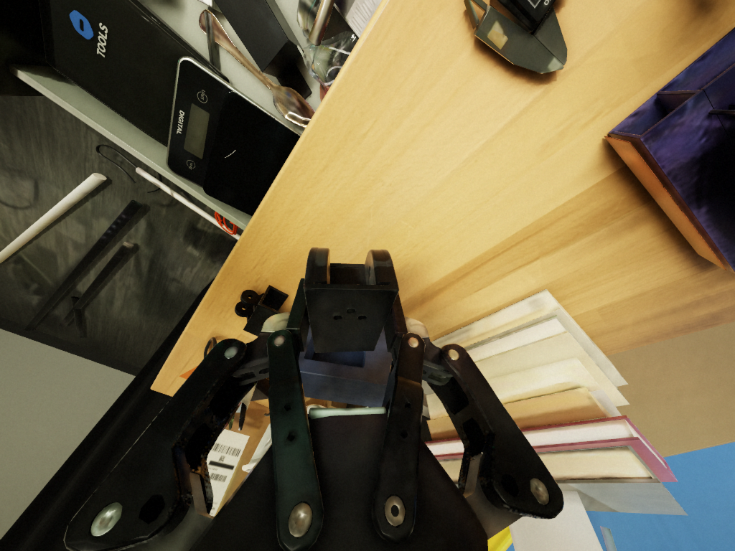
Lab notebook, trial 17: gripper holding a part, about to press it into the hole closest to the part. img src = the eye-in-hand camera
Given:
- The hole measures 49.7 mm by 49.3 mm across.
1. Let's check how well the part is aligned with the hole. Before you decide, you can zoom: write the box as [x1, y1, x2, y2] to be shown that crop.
[230, 170, 450, 390]
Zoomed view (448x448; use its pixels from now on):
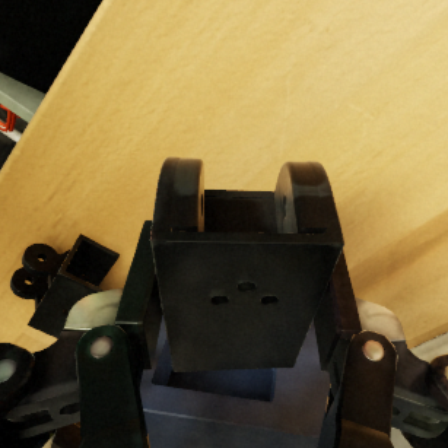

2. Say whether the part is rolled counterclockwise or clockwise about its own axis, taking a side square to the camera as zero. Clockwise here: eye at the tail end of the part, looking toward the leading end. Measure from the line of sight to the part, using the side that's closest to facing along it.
counterclockwise

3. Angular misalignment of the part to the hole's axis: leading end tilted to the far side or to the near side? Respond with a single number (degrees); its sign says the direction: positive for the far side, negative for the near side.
10

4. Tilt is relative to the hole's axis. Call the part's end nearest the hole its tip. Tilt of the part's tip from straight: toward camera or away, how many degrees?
Away, 10°

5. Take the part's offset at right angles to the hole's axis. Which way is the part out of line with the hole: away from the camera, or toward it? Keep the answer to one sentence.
It is out of line toward the camera.

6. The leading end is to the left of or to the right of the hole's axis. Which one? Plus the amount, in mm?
3.5 mm right

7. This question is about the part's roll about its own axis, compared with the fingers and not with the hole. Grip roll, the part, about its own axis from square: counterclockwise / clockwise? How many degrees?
3° counterclockwise

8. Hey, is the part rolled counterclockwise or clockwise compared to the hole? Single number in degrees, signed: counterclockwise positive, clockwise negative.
11

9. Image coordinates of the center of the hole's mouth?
[223, 340]

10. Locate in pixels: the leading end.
[233, 315]

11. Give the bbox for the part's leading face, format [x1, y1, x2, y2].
[172, 268, 294, 372]

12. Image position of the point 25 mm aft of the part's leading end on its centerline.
[237, 283]

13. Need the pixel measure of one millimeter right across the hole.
2.3

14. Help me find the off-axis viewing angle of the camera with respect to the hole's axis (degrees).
34

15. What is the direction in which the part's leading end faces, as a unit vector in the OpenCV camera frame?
[-0.13, 0.64, 0.76]

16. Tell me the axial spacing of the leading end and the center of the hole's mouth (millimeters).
25.1

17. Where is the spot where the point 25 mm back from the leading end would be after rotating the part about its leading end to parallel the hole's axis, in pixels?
[237, 273]

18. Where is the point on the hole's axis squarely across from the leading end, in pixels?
[225, 304]

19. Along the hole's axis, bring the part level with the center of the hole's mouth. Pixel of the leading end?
[231, 351]
